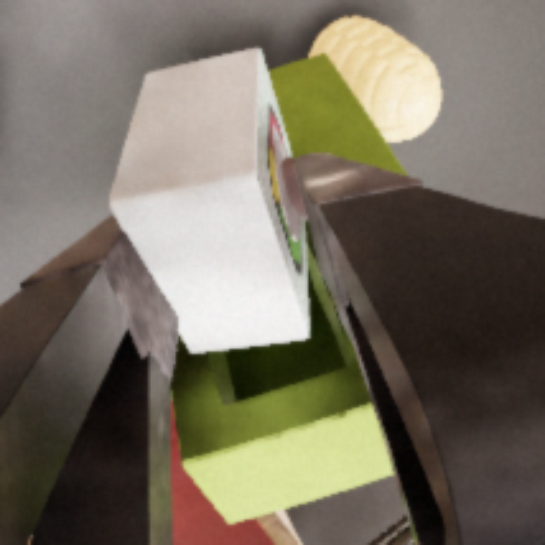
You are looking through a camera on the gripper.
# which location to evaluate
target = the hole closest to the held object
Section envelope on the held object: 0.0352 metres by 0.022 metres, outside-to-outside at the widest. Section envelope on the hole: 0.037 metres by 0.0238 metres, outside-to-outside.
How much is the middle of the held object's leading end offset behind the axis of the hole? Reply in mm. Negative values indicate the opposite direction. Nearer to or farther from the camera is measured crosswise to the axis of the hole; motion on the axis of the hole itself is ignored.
5.4
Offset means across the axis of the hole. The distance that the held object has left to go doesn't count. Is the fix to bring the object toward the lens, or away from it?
Toward the lens, 5.4 mm.
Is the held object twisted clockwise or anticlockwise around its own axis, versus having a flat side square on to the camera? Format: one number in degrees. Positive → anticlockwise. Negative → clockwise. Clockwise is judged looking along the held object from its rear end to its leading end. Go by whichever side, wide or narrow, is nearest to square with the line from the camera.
-17
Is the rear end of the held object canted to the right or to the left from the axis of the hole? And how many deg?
1° left
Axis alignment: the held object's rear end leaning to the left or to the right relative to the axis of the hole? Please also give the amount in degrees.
1° left
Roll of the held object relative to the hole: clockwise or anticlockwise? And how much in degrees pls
14° clockwise
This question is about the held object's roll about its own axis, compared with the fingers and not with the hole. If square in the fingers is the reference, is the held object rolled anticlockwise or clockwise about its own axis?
Clockwise
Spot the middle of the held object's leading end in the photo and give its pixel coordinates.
(252, 272)
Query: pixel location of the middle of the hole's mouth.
(263, 305)
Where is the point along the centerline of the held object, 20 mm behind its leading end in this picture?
(222, 193)
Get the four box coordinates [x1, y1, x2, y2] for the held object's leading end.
[191, 200, 310, 357]
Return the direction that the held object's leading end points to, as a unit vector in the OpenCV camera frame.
[0.28, 0.68, 0.68]
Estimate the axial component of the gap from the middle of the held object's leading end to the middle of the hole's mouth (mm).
3.5
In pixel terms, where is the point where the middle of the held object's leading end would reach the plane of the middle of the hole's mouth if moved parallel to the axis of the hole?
(257, 284)
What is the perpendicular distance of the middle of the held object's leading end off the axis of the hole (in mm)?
5.4
